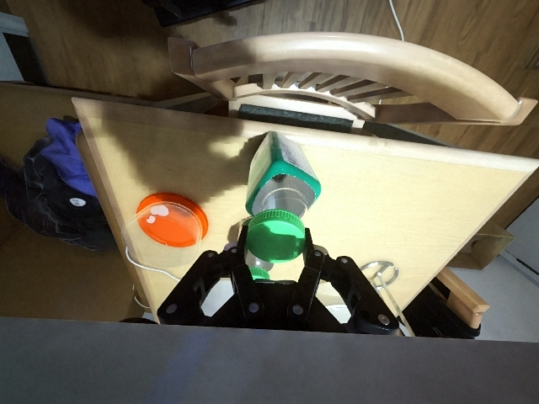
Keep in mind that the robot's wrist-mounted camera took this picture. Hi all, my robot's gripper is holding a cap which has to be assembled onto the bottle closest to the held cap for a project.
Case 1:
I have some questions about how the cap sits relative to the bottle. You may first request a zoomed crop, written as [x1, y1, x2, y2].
[230, 170, 340, 280]
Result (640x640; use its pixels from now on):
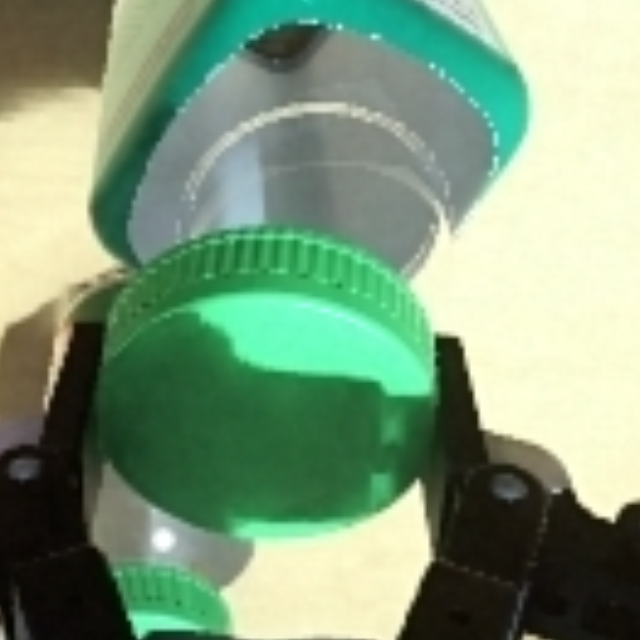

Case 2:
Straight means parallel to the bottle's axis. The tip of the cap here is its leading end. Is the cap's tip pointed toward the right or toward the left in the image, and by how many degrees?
Toward the right, 5°

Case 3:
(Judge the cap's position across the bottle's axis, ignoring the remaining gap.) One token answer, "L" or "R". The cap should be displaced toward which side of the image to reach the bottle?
R

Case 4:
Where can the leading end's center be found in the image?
(268, 359)

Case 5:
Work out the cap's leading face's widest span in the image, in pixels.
331 px

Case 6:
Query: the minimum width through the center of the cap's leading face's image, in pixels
245 px

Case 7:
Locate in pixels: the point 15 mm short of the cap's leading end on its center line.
(265, 420)

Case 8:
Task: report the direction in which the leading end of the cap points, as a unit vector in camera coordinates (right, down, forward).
[0.06, -0.56, 0.83]

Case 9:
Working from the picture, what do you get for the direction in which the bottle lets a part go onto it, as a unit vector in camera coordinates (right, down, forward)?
[-0.02, -0.54, 0.84]

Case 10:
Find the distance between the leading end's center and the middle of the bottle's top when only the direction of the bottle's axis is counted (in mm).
36.0 mm

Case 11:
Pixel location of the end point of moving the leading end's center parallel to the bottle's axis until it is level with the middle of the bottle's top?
(258, 241)
